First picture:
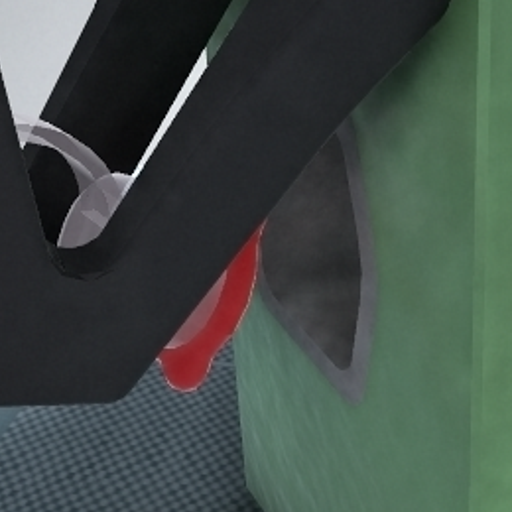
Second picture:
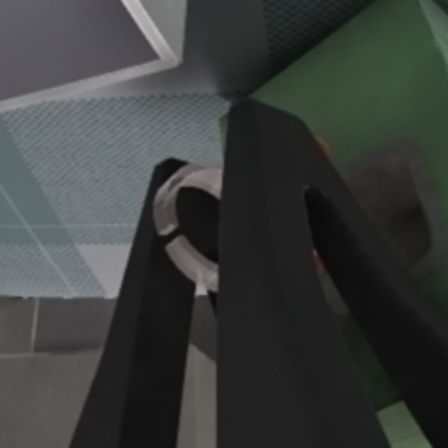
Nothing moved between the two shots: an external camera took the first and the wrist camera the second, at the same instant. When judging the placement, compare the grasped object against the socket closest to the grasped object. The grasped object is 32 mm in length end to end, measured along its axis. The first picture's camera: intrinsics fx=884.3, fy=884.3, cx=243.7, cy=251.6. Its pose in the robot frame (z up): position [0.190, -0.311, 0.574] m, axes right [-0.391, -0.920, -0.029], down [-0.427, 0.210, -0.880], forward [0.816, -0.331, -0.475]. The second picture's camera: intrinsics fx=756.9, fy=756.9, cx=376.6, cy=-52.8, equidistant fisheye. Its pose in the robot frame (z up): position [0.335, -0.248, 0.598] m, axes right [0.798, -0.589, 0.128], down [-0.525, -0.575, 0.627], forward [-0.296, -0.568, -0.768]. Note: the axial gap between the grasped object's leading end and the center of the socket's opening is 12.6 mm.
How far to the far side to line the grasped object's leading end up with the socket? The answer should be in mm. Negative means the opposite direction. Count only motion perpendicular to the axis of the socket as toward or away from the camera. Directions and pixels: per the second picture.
-2

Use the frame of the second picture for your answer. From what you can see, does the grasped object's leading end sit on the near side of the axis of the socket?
No

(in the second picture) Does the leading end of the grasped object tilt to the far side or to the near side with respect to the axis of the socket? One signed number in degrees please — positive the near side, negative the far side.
-16.4

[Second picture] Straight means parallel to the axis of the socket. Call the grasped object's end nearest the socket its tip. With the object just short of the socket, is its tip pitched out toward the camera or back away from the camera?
Back away from the camera

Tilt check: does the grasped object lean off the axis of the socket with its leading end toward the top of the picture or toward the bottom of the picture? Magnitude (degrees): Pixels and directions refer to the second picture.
25.6° up

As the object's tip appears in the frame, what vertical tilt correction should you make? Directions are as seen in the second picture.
Tip tilted down

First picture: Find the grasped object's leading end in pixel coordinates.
(201, 272)

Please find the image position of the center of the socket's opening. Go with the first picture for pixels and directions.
(303, 233)

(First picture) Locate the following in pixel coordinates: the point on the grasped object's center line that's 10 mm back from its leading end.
(121, 254)

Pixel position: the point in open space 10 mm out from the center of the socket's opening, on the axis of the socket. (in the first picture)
(219, 252)

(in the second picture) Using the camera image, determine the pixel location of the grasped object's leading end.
(309, 205)

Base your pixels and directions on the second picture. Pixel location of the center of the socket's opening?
(362, 232)

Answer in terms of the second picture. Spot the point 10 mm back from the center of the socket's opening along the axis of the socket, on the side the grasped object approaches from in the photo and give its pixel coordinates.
(327, 213)

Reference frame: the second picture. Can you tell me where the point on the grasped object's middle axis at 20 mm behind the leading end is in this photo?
(228, 223)

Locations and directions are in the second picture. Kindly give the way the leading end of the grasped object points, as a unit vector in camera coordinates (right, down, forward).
[0.55, 0.13, 0.83]

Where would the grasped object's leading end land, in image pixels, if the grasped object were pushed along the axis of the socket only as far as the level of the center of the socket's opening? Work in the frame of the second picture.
(354, 230)

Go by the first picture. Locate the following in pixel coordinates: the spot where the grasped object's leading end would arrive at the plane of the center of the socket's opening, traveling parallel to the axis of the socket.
(309, 247)

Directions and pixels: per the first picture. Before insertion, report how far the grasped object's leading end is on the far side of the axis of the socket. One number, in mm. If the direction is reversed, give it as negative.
-1
